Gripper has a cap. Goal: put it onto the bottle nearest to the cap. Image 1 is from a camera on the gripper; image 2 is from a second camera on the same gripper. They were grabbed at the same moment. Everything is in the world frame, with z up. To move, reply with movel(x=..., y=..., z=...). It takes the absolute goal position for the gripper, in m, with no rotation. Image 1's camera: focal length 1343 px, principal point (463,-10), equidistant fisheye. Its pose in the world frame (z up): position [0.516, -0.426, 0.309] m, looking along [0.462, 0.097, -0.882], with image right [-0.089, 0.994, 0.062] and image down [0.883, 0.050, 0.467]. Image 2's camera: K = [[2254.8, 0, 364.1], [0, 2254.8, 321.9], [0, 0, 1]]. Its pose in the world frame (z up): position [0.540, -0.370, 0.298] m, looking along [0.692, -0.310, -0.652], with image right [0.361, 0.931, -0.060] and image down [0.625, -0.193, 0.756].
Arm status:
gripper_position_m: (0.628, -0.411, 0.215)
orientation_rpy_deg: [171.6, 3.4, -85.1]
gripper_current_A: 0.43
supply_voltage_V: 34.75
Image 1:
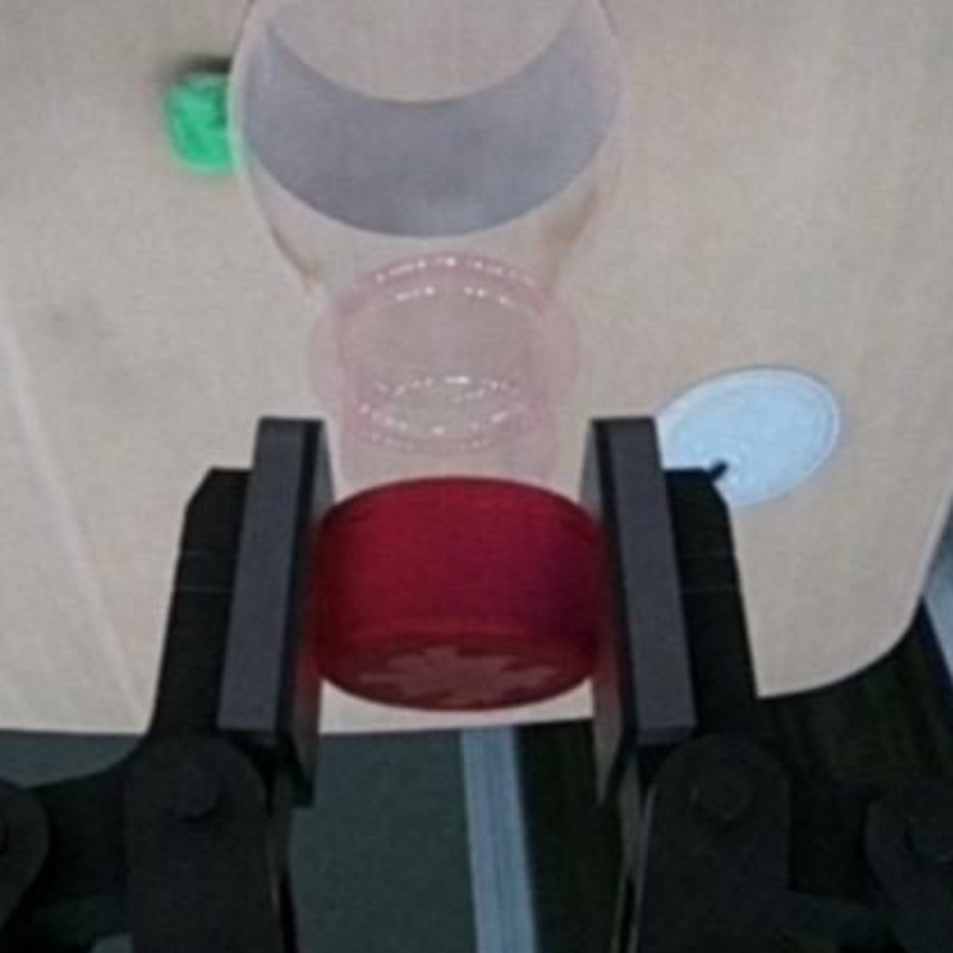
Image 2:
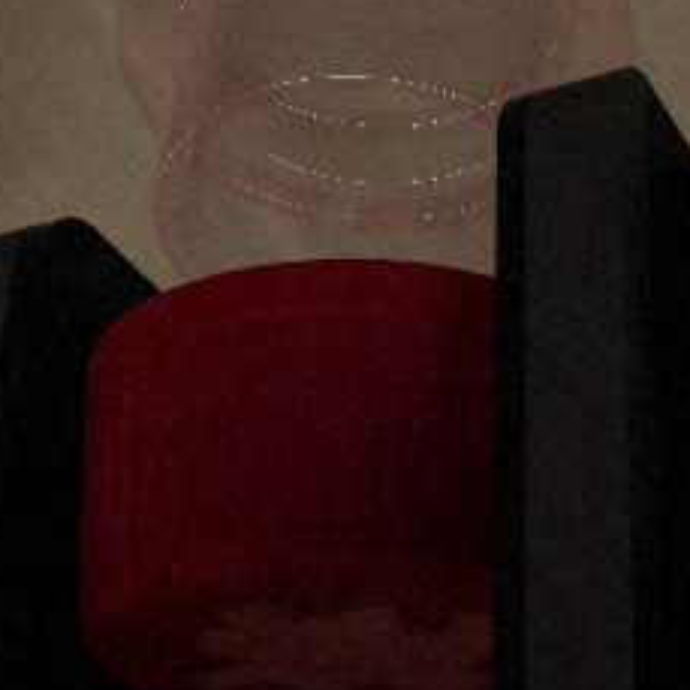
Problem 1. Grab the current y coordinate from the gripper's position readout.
-0.411 m
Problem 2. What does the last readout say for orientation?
[171.6, 3.4, -85.1]
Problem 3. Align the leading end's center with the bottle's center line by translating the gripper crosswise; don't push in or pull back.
movel(x=0.628, y=-0.411, z=0.215)
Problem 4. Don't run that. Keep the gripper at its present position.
movel(x=0.628, y=-0.411, z=0.215)
